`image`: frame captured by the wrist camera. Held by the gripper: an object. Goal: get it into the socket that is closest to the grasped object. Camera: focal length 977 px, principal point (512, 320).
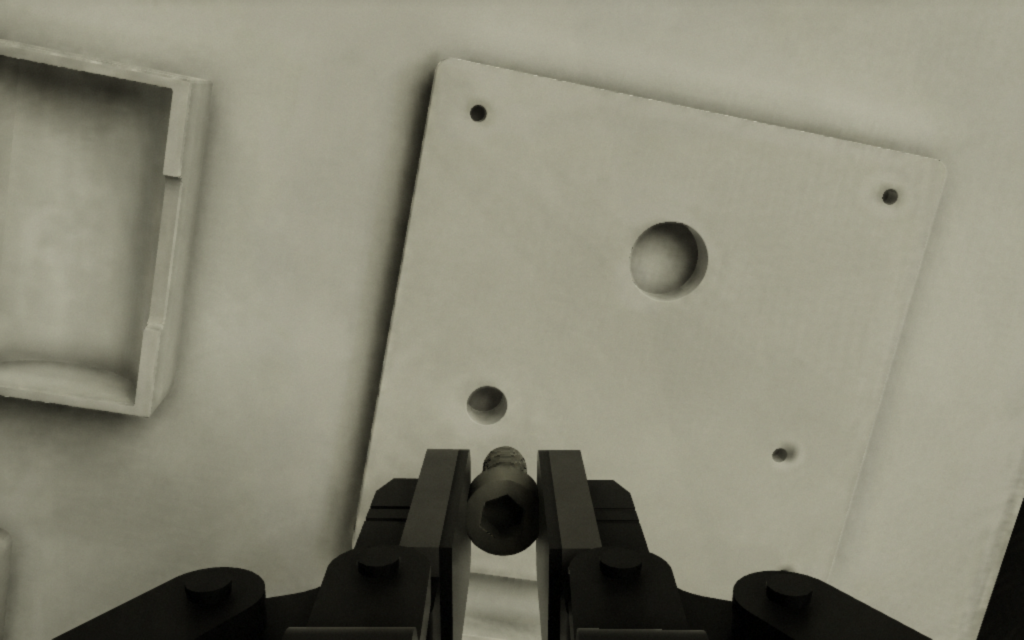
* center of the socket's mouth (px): (486, 405)
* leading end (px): (504, 467)
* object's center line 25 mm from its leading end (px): (503, 512)
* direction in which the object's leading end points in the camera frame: [0.00, -0.13, 0.99]
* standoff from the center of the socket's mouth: 34.3 mm
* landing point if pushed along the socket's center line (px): (489, 407)
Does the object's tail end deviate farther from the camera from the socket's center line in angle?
no
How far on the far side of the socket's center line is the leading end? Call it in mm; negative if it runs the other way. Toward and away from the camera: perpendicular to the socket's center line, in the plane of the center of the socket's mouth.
+0.5
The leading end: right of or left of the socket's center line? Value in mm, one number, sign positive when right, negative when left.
+0.6
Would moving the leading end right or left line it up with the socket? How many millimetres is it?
left, 0.6 mm
